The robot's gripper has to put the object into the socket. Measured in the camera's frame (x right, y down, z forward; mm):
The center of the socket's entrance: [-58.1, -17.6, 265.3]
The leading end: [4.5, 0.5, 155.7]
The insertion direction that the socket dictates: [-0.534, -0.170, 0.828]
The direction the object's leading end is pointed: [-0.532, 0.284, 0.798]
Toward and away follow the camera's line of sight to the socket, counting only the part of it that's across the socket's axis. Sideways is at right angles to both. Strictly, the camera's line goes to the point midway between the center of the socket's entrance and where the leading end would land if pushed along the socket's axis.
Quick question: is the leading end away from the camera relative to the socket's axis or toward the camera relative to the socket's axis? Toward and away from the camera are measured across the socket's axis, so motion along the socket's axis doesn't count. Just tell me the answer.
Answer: Toward
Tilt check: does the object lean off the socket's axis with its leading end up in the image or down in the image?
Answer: Down
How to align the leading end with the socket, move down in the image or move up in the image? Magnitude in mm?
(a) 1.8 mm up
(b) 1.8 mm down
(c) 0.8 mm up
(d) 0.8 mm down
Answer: b
